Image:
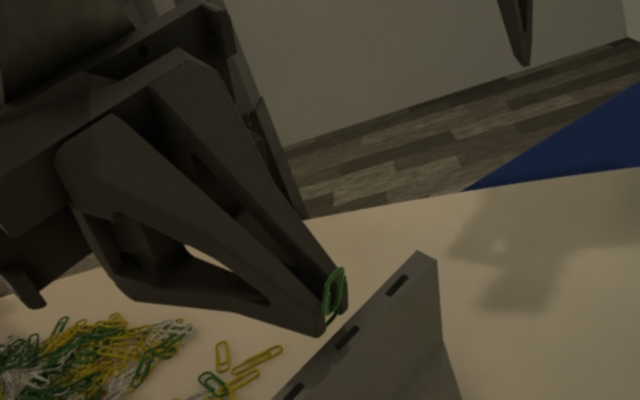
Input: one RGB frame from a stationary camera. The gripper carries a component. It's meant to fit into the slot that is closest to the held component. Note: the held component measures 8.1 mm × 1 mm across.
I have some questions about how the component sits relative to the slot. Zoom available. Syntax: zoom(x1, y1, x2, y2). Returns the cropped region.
zoom(260, 210, 430, 380)
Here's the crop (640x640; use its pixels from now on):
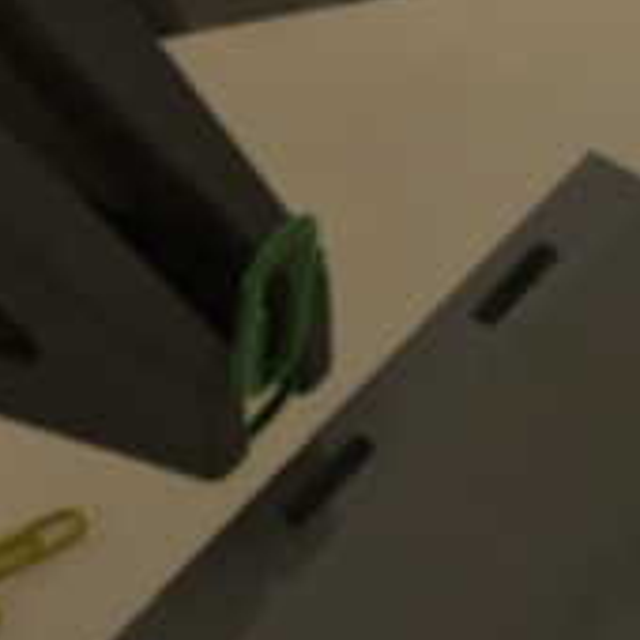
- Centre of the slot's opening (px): (327,480)
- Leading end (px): (261,424)
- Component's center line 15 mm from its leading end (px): (275,329)
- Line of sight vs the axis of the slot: 36°
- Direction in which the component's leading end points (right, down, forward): [-0.05, 0.58, 0.81]
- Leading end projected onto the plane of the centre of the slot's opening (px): (273,470)

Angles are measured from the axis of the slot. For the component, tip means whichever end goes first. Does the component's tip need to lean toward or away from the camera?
It needs to lean toward the camera.

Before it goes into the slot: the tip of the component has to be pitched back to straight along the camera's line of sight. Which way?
Toward the lens

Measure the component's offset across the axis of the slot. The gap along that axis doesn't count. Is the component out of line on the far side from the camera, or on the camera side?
On the far side from the camera, 2.1 mm.

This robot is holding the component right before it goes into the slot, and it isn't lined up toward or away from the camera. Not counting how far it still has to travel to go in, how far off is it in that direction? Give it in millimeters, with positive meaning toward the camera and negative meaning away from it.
-2.1 mm

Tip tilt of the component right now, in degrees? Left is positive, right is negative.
+10°

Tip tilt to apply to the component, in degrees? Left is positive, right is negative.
-10°
